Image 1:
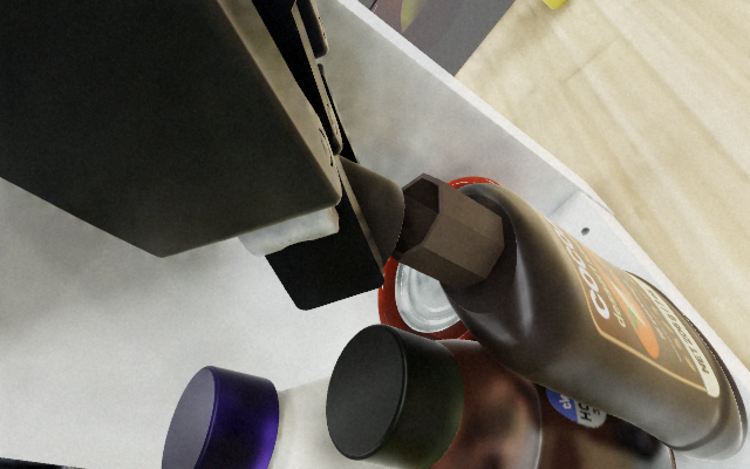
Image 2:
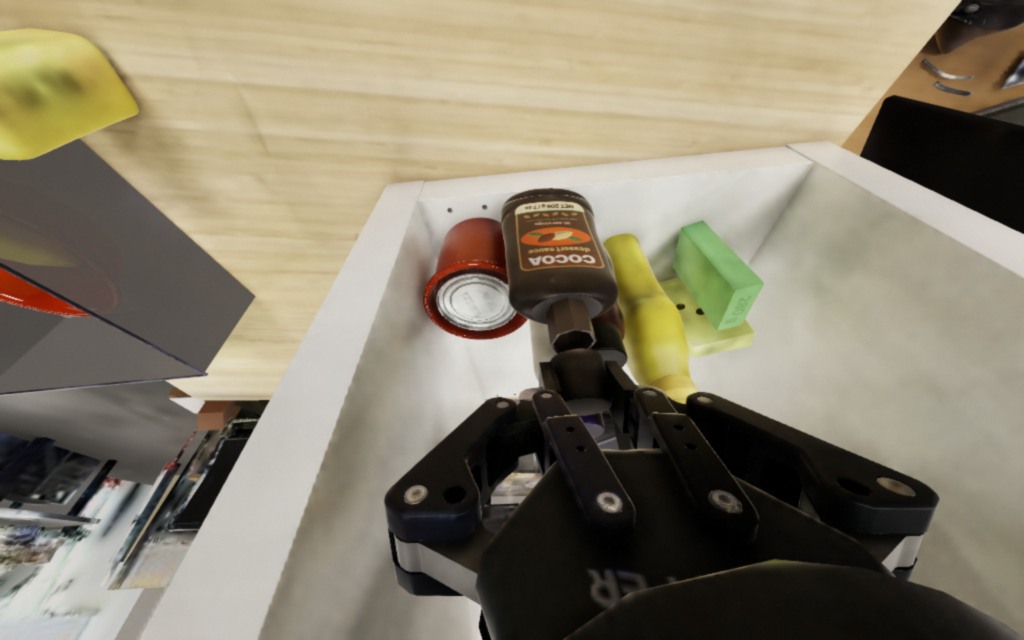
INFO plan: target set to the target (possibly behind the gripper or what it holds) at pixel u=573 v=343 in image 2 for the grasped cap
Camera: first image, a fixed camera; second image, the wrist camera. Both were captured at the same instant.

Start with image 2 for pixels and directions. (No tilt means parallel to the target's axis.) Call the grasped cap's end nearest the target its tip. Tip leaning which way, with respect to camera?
Toward the camera.
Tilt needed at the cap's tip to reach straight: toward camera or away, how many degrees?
Away, 5.1°
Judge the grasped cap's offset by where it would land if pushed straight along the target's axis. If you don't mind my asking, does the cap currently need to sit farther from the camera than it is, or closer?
closer
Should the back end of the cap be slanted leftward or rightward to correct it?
It should be slanted rightward.
